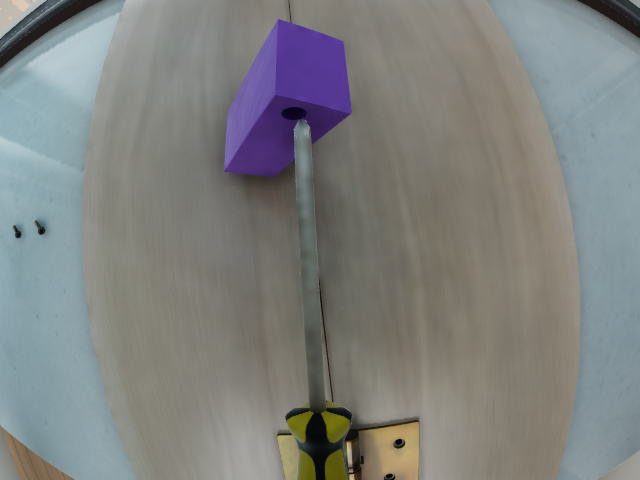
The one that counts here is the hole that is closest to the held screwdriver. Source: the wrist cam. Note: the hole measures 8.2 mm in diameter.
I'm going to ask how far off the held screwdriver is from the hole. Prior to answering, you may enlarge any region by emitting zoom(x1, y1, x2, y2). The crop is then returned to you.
zoom(210, 80, 350, 220)
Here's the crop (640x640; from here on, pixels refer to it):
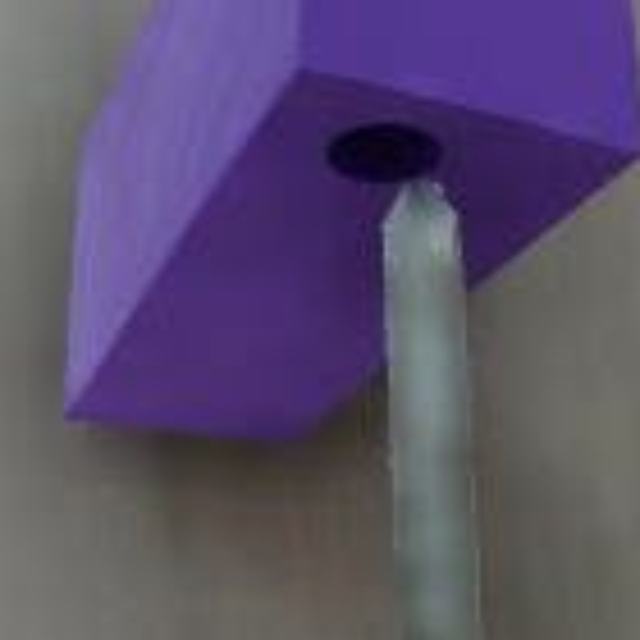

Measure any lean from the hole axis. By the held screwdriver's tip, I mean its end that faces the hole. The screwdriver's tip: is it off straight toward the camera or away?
Toward, by 4°.

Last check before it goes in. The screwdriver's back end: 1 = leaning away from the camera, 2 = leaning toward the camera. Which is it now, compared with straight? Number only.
1

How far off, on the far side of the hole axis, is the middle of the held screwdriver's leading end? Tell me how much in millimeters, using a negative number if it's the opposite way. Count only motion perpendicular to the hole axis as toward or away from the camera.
-1.8

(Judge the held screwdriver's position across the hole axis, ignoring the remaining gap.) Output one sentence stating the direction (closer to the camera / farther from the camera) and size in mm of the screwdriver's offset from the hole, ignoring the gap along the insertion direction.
The screwdriver is 1.8 mm closer to the camera.

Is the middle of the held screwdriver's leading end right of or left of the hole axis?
right
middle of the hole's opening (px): (383, 154)
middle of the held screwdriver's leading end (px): (419, 181)
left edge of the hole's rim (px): (324, 156)
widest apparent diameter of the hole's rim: 118 px
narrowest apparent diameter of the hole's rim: 59 px
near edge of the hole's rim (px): (382, 122)
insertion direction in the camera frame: [-0.05, -0.99, 0.12]
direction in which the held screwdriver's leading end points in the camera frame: [-0.05, -1.00, 0.05]
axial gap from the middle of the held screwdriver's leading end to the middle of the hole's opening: 3.4 mm
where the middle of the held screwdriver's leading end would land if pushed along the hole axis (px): (418, 140)
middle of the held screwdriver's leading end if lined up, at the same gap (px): (384, 195)
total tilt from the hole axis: 4°
